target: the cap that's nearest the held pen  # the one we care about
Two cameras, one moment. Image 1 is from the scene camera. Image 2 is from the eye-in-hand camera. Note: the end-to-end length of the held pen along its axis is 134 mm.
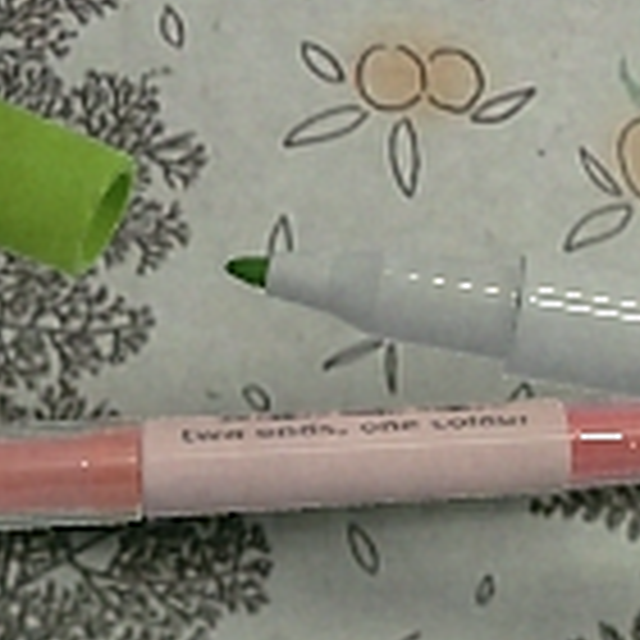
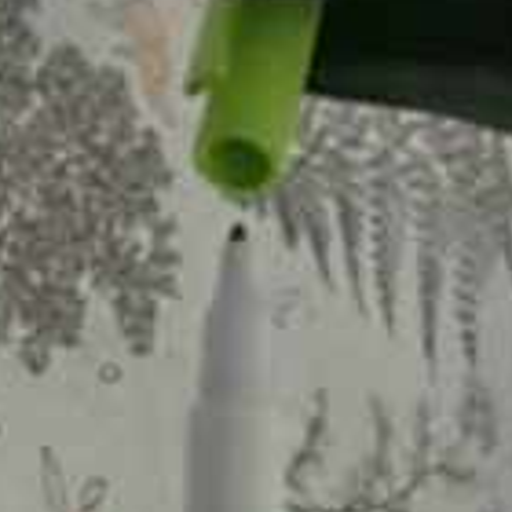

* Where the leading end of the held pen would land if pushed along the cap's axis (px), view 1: (96, 211)
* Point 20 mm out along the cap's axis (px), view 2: (202, 294)
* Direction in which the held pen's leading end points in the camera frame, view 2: [0.04, -0.71, 0.70]
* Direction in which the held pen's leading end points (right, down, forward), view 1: [-0.98, -0.17, -0.06]
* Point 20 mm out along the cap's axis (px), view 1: (327, 312)
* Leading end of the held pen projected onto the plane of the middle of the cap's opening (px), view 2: (255, 151)
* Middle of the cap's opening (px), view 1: (104, 217)
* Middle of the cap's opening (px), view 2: (236, 163)
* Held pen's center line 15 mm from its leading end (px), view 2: (236, 342)
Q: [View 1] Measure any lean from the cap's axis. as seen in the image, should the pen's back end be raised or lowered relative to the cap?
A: it should be lowered.
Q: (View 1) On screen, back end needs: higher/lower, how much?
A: Lower, 14°
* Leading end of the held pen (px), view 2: (238, 221)
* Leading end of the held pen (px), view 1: (225, 266)
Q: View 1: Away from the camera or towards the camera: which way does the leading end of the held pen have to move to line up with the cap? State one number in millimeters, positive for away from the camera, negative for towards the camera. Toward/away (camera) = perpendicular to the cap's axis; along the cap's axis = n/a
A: +3.4
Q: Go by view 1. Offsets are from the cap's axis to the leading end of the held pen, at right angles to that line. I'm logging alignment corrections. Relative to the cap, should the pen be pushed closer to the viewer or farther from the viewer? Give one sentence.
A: It should be pushed farther from the viewer.
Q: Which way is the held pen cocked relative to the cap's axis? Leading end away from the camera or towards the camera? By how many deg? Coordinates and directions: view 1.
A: 1° towards
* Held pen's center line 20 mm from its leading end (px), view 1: (469, 307)
